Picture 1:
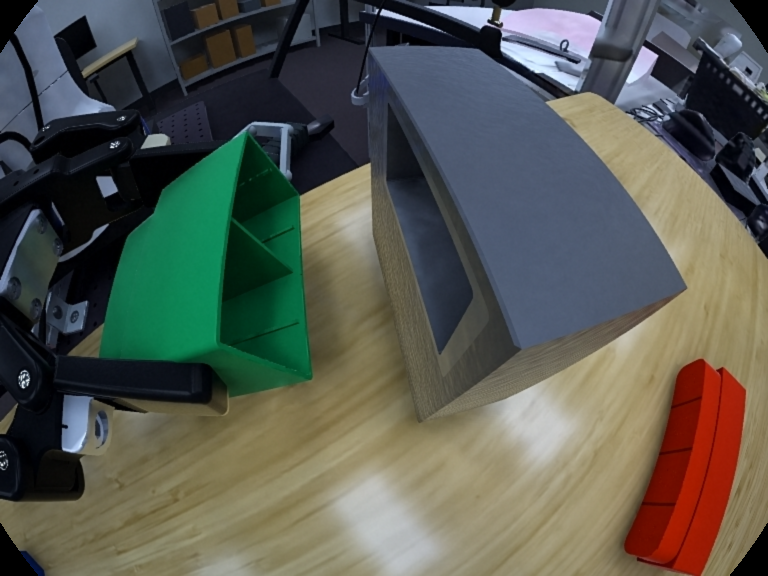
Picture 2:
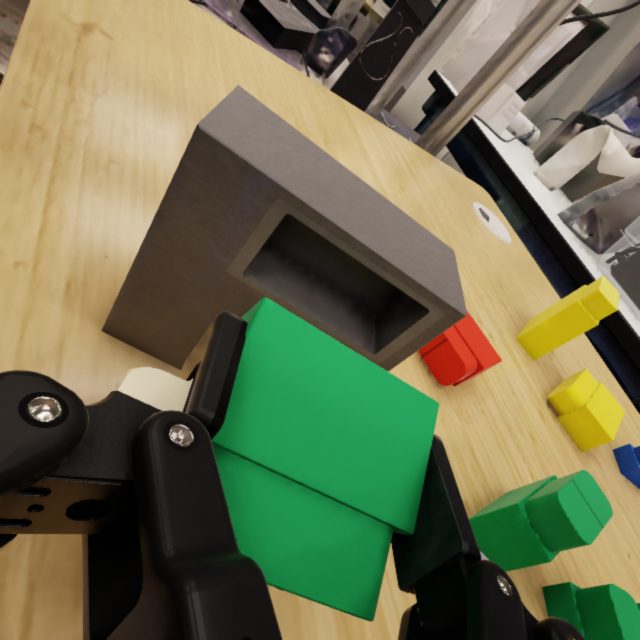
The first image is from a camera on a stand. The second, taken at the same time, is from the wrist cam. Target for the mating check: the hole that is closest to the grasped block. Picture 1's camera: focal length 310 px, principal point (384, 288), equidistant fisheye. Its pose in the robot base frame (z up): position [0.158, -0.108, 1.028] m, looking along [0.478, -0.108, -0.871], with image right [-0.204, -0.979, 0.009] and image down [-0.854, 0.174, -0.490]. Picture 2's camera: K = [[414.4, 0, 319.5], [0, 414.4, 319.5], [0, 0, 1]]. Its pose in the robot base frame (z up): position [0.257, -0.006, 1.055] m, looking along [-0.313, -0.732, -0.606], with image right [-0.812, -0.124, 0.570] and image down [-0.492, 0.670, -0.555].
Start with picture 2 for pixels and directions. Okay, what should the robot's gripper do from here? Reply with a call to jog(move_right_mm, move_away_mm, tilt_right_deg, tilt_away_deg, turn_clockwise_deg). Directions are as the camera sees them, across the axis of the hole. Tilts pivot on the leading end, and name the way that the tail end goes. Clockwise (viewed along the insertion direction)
jog(-2.0, 0.3, 10, -17, 0)
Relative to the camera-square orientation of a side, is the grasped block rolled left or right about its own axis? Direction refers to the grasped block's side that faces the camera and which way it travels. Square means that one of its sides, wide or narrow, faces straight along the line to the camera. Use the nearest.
right
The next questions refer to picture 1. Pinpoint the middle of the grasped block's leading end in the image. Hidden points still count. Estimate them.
(270, 241)
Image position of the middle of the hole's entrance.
(413, 216)
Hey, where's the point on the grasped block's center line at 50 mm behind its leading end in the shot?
(155, 301)
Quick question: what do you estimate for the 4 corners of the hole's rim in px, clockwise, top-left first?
(387, 101), (474, 295), (439, 356), (386, 182)
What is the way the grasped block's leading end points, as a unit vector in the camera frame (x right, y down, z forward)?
[0.93, -0.32, -0.20]
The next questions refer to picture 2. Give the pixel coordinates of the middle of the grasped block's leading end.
(331, 366)
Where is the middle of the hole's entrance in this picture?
(336, 293)
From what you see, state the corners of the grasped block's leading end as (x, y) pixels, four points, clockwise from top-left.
(226, 329), (264, 295), (441, 403), (378, 415)
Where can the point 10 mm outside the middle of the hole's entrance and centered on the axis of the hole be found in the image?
(333, 310)
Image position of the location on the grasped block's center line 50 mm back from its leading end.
(270, 538)
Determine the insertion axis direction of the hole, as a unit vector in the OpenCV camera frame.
[0.12, -0.67, 0.73]
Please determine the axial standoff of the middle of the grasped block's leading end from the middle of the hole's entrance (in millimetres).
36.3 mm
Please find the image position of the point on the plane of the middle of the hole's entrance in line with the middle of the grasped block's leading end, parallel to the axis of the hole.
(341, 293)
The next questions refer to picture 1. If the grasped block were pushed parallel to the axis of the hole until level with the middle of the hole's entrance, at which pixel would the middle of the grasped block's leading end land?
(415, 217)
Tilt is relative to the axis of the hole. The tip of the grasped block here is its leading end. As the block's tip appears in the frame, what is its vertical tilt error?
Tip tilted up
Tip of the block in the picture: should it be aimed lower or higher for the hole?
lower
